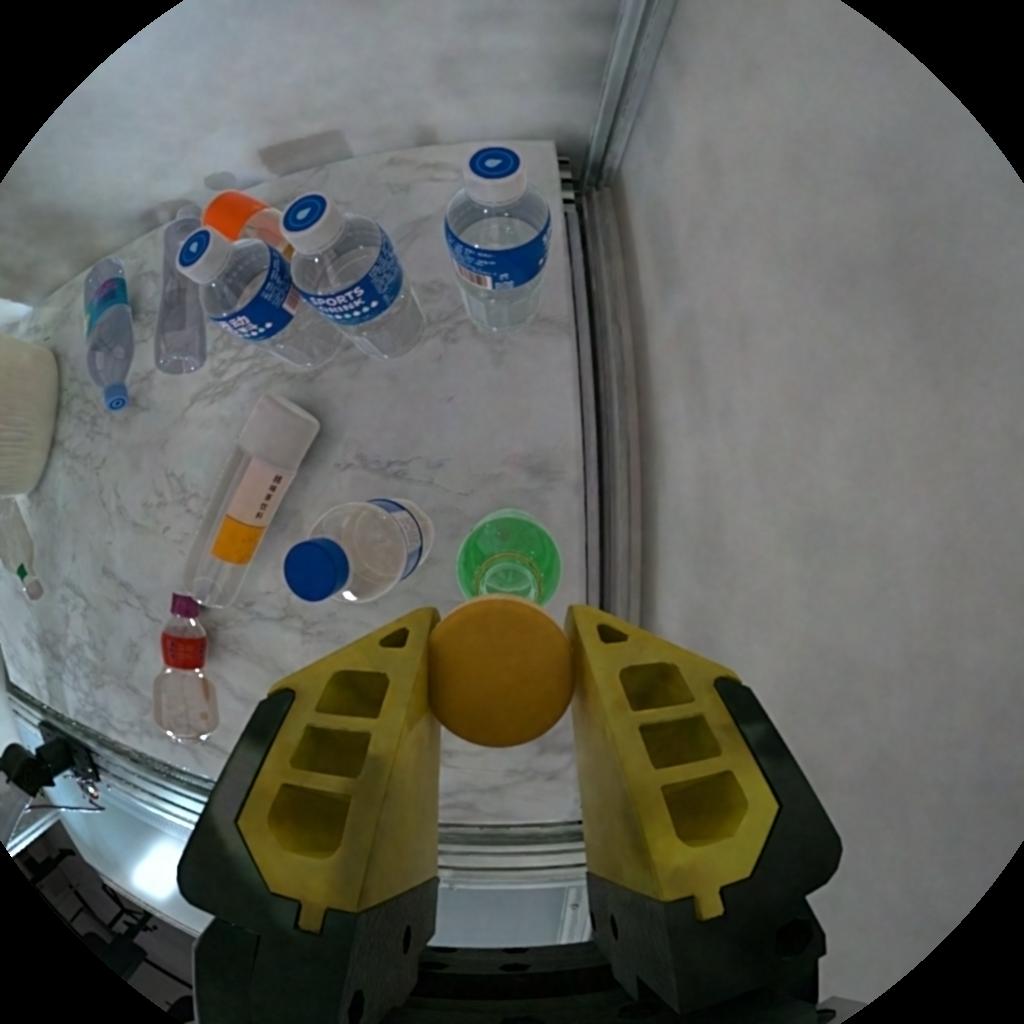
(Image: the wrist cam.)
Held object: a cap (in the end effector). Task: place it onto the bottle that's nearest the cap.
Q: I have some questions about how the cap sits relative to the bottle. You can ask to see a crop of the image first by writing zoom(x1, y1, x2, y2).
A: zoom(340, 490, 670, 820)
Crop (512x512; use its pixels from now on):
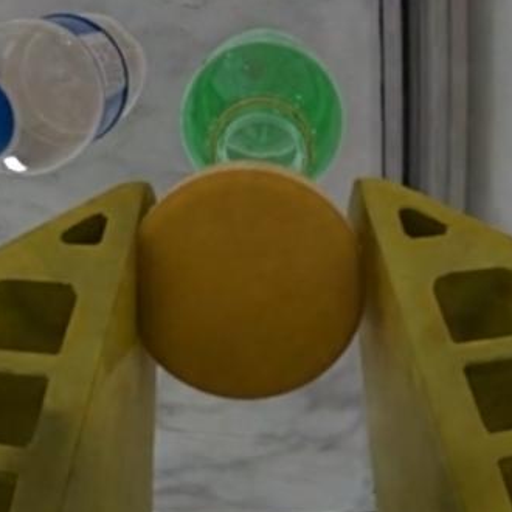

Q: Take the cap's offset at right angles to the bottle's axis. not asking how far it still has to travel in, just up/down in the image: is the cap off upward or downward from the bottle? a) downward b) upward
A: b

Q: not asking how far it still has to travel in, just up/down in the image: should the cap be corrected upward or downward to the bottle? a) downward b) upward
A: a

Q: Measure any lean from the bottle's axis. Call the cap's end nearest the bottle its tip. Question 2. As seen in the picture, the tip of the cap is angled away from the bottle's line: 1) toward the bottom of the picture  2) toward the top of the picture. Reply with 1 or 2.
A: 1

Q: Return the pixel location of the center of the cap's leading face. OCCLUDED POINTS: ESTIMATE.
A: [246, 268]

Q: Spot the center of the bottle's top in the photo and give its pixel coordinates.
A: [261, 160]

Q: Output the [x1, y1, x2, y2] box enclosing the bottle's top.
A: [215, 116, 307, 204]

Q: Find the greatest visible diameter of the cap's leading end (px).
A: 219

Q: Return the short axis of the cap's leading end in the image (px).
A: 209

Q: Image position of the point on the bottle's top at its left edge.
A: [215, 160]

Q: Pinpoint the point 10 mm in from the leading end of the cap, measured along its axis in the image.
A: [245, 286]

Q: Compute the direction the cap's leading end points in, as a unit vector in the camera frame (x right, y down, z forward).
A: [-0.01, 0.14, 0.99]

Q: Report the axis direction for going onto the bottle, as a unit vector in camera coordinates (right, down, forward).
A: [0.00, -0.05, 1.00]

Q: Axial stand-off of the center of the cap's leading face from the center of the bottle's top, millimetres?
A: Can't tell exactly when looking along the axis: probably 87 to 106 mm. A look from the side would help.

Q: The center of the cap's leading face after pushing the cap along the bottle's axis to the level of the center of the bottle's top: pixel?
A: [256, 134]
